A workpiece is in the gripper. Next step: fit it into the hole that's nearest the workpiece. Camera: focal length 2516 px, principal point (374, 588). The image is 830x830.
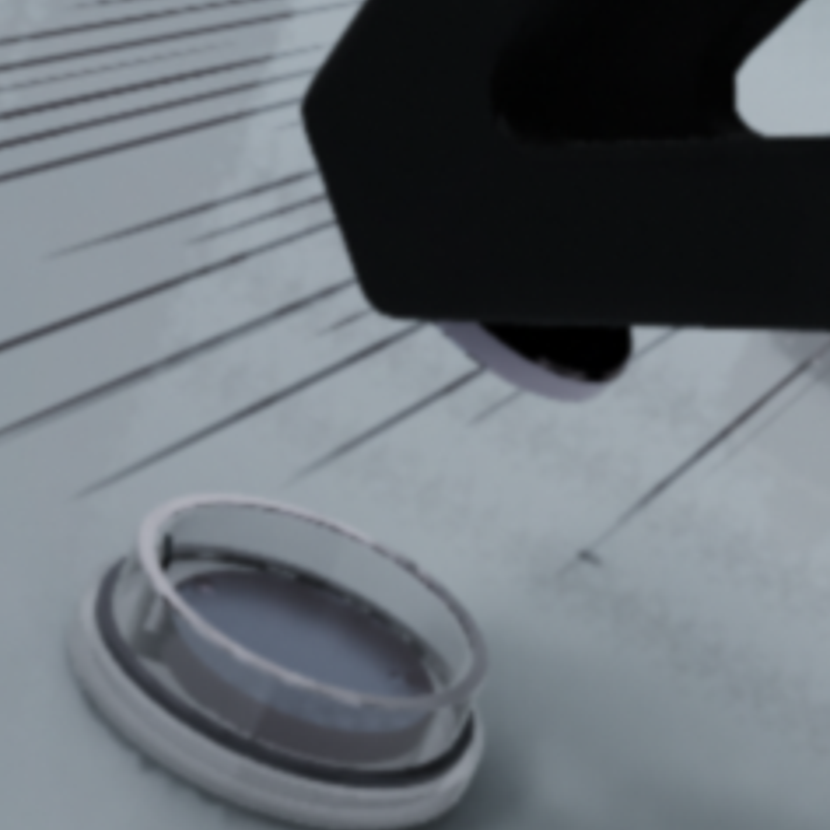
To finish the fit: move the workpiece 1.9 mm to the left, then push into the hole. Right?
Not yet. Tilt the workpiece's top 18° to the left and 9° away from the viewer, pivoting on its lower end. Then make that move, and push it straight in.
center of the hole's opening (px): (315, 595)
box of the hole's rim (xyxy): [163, 505, 469, 693]
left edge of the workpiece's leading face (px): (364, 184)
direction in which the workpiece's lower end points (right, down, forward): [-0.61, 0.58, 0.54]
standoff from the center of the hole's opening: 24.9 mm
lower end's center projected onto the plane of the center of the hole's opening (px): (339, 610)
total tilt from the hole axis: 20°
